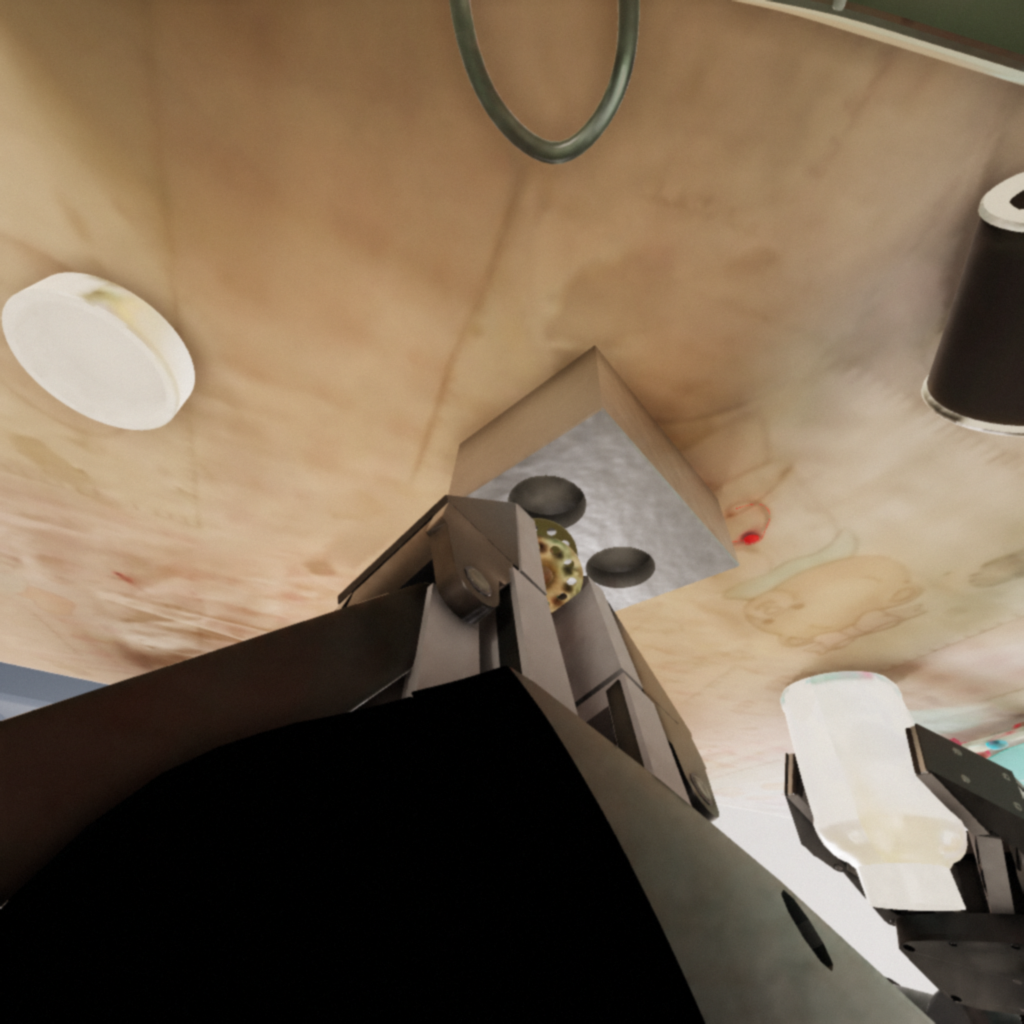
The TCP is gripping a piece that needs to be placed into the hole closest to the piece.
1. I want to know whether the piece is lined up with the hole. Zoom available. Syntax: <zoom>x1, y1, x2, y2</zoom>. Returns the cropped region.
<zoom>460, 390, 670, 600</zoom>
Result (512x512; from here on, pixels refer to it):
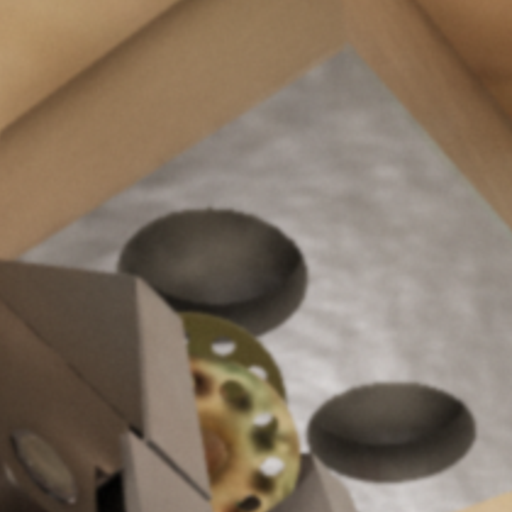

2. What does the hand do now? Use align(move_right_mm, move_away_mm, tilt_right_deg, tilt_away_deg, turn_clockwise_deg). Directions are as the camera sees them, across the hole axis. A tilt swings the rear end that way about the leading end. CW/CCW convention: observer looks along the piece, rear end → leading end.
align(2.0, 0.1, -1, 25, 0)

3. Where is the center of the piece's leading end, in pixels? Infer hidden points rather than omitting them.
(189, 402)

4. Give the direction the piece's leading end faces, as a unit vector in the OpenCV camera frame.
[0.05, -0.36, 0.93]

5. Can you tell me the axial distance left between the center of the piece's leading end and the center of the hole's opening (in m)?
0.018 m

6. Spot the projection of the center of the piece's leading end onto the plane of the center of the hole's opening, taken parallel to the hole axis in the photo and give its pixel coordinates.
(194, 278)
